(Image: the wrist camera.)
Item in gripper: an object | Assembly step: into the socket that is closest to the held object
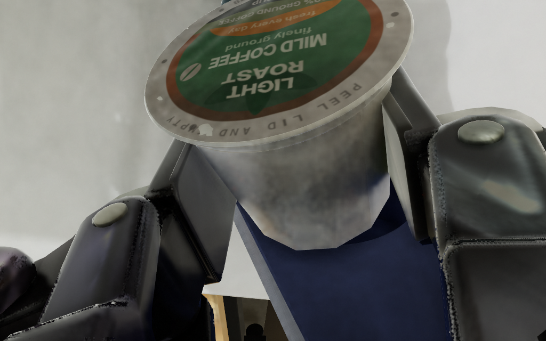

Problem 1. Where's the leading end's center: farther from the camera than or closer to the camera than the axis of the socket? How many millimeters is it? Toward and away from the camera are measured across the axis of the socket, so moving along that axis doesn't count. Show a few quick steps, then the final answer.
Leading end at [317, 190], socket at [344, 193]
Gap along the axis ≈ 9.7 mm
Pushed straight in, it lands at [323, 218]
Its miss has a component of 21.1 px closer to the camera
Scale that way ≈ 2.16 px/mm
Offset = 21.1 / 2.16 = 9.8 mm
=> closer, 9.8 mm
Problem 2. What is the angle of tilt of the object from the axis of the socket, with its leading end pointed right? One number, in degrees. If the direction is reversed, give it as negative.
4
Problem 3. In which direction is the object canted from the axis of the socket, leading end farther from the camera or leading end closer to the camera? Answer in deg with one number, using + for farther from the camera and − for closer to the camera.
15
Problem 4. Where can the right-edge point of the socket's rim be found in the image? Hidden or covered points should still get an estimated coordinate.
[417, 180]
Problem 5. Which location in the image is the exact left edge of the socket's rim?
[273, 205]
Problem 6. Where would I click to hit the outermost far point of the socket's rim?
[335, 156]
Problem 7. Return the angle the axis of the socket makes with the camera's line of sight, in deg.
53°
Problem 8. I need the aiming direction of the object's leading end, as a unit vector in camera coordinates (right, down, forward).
[0.28, 0.64, 0.72]
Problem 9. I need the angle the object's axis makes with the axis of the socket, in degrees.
16°
